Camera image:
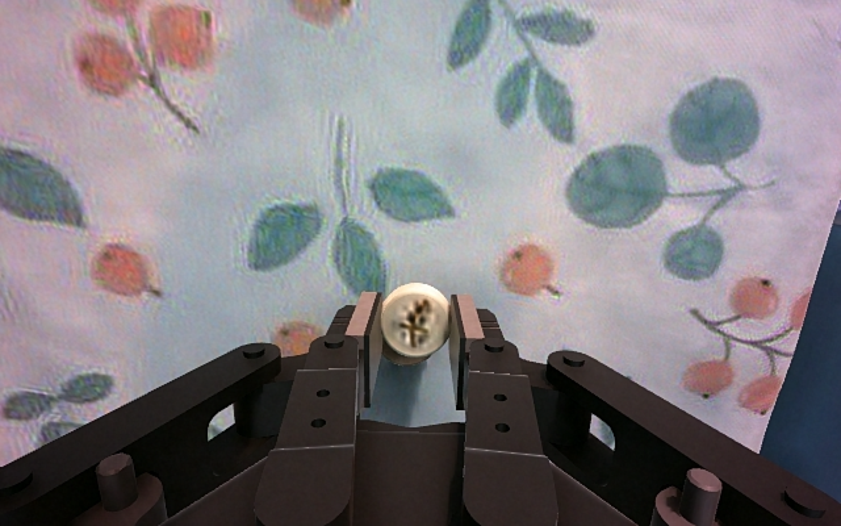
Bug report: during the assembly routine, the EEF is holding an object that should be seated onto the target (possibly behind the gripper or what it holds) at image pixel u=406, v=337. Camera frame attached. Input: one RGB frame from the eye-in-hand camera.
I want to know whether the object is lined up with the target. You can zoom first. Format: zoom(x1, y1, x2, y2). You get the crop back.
zoom(310, 220, 540, 450)
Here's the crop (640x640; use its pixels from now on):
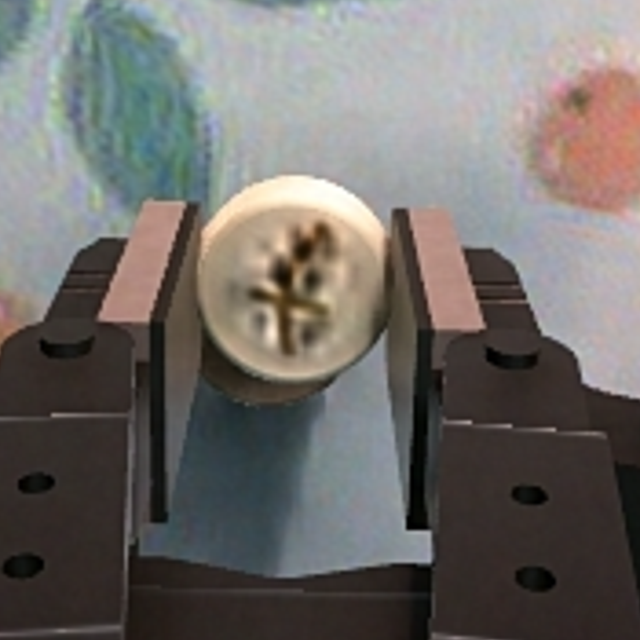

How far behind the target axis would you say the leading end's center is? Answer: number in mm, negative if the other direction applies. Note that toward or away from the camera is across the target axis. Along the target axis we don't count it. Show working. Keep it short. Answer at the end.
Leading end at [296, 266], target at [267, 328]
Gap along the axis ≈ 3.2 mm
Pushed straight on, it lands at [297, 256]
Its miss has a component of 75.2 px toward the viewer
Scale that way ≈ 7.12 px/mm
Offset = 75.2 / 7.12 = 10.6 mm
=> -10.6

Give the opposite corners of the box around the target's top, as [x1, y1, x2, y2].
[176, 243, 357, 409]

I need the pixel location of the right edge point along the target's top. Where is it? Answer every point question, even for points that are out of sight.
[358, 339]

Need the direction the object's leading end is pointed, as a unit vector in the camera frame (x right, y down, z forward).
[0.02, -0.20, 0.98]

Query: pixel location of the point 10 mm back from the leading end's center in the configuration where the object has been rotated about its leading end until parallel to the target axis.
[292, 298]
